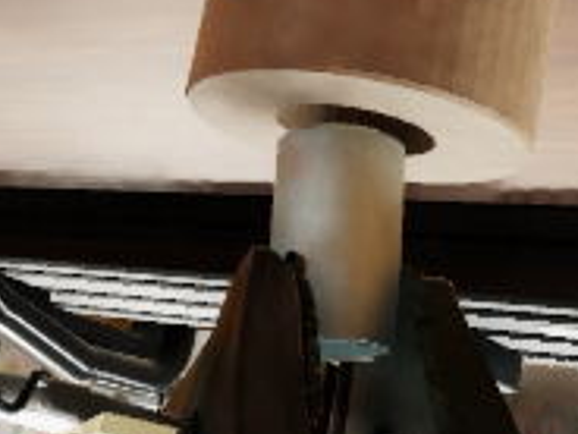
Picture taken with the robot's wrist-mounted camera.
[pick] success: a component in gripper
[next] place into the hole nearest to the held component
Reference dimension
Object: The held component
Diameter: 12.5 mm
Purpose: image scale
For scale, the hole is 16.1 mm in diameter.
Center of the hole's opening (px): (354, 131)
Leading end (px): (341, 142)
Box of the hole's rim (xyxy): [275, 103, 436, 157]
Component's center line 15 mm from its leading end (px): (332, 293)
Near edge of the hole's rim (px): (359, 108)
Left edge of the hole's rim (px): (275, 116)
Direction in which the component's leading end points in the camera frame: [0.10, -0.94, 0.32]
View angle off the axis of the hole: 74 deg
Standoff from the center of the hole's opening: 2 mm
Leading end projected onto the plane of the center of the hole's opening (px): (344, 123)
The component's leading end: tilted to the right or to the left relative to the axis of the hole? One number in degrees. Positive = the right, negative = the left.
-7
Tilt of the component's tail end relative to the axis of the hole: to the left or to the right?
Right
